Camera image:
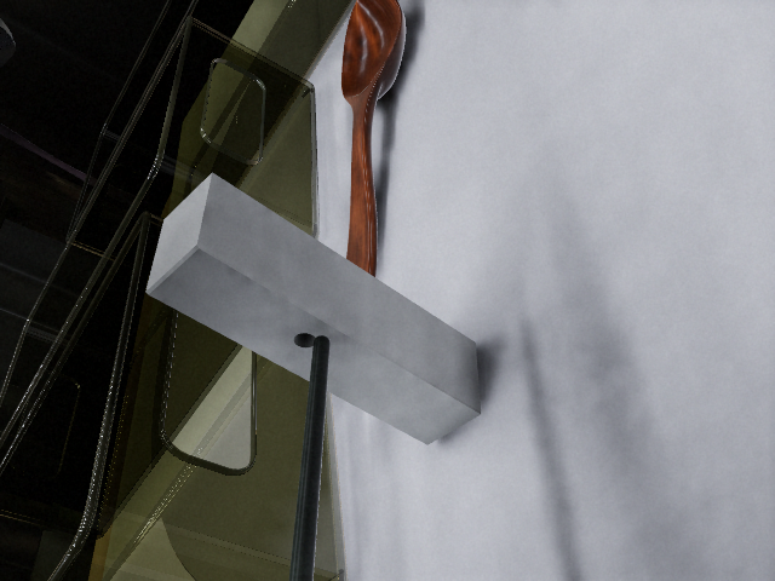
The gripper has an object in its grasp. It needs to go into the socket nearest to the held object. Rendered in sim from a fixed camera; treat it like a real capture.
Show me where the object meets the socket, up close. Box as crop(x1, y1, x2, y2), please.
crop(260, 240, 420, 400)
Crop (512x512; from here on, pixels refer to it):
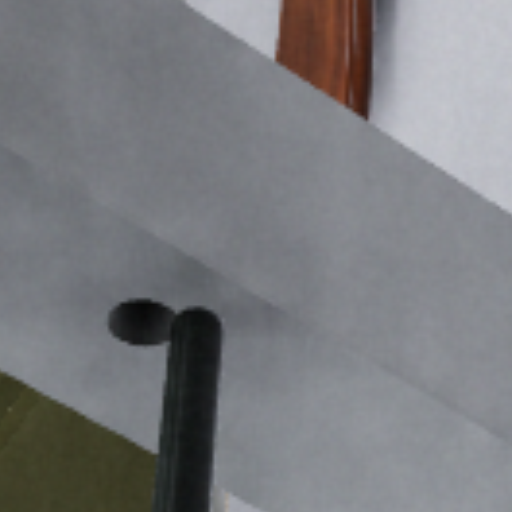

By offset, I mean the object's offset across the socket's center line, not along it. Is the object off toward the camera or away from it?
toward

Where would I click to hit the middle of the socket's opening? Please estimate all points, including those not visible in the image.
(143, 323)

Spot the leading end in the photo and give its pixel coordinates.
(198, 316)

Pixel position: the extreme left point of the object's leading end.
(171, 314)

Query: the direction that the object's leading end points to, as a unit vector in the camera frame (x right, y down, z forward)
[0.02, -0.73, 0.68]

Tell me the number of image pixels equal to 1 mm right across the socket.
13.7

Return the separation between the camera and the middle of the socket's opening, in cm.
20.9 cm

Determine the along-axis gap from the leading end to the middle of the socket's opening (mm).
1.5 mm

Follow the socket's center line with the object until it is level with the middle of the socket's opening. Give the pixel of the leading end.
(199, 301)

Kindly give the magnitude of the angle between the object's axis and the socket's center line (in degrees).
1°
